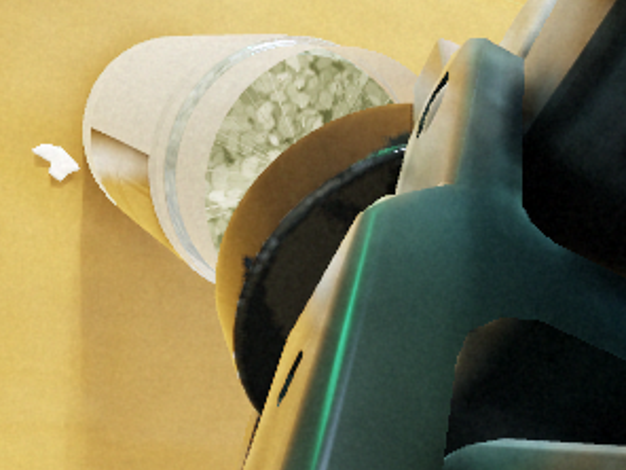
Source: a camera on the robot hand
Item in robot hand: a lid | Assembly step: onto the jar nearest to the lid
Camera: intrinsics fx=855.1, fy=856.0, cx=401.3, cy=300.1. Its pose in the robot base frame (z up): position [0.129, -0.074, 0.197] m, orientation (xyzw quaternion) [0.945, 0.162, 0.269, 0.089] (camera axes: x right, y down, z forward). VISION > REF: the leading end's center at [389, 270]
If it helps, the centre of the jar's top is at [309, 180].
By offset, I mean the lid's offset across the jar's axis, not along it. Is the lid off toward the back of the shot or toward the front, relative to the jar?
Toward the back
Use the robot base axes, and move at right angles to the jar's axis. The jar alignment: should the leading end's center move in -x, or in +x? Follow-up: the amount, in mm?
-x, 3 mm
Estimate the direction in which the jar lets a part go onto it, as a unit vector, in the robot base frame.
[0.00, 0.00, -1.00]
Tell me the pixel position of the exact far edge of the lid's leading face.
[514, 319]
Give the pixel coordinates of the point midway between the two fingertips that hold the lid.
[408, 259]
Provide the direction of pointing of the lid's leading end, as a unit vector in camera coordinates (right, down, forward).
[-0.34, -0.52, 0.78]
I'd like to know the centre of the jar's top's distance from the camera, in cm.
13.2 cm
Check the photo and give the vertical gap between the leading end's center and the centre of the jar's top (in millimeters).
26 mm
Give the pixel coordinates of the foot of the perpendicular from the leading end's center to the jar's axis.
[388, 208]
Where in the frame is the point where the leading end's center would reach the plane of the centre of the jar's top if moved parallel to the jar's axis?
[312, 232]
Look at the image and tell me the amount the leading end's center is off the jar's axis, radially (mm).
8 mm
